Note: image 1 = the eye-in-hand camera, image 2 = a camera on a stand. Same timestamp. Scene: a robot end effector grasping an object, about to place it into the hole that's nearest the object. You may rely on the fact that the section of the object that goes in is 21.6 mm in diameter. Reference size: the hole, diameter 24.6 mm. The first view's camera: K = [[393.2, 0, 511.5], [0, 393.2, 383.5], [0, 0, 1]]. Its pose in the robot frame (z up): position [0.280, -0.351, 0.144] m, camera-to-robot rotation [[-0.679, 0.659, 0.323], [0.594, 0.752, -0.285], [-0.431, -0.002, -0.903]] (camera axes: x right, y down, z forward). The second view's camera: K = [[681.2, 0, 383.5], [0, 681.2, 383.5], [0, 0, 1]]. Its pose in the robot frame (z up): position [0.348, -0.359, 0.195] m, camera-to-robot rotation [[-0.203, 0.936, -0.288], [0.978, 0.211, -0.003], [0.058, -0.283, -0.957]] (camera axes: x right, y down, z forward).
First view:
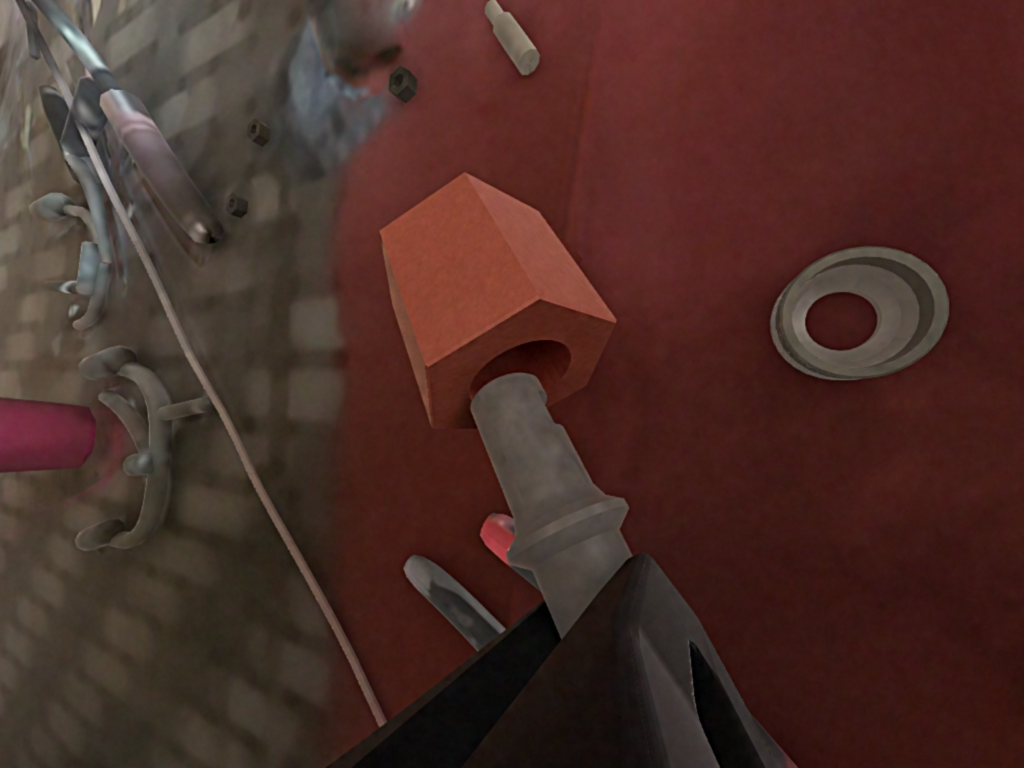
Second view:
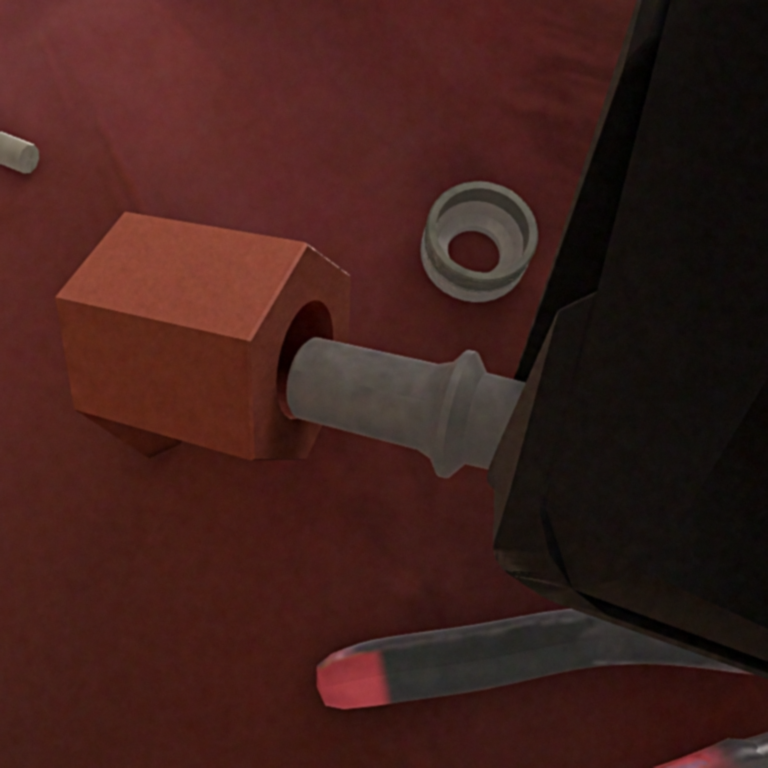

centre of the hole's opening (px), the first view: (521, 377)
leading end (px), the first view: (504, 393)
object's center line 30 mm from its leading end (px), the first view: (563, 523)
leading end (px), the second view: (304, 377)
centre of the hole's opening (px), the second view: (306, 360)
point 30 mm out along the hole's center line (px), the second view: (447, 392)
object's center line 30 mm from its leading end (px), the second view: (449, 412)
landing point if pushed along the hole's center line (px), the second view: (295, 375)
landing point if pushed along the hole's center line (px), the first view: (500, 386)
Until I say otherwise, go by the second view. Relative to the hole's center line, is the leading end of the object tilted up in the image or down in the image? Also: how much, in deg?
up, 0.1 deg
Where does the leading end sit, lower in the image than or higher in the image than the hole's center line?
lower
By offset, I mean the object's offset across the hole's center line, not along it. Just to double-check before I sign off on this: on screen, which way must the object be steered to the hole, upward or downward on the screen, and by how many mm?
Upward, 3 mm
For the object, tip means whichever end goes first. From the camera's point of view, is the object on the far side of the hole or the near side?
The near side
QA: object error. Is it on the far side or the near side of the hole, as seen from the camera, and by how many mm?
Near side, 4 mm
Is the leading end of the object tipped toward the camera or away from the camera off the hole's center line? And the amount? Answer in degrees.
toward, 0.5 deg
